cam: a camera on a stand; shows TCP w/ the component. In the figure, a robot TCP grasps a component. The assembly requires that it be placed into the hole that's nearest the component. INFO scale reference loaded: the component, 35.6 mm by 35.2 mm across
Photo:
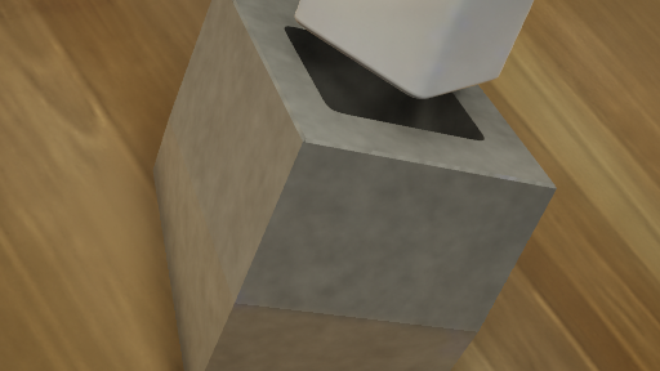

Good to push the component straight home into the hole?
No. Roll the component 35° clockwise, as seen from its rear end. Then guide it straight in.
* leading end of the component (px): x=396, y=52
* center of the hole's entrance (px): x=382, y=81
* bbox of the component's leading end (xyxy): [286, 7, 500, 105]
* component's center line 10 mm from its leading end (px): x=413, y=11
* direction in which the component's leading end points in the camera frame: [-0.34, 0.83, 0.45]
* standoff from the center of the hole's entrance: 8 mm
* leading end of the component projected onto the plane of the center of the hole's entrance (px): x=383, y=82
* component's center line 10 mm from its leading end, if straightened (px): x=414, y=11
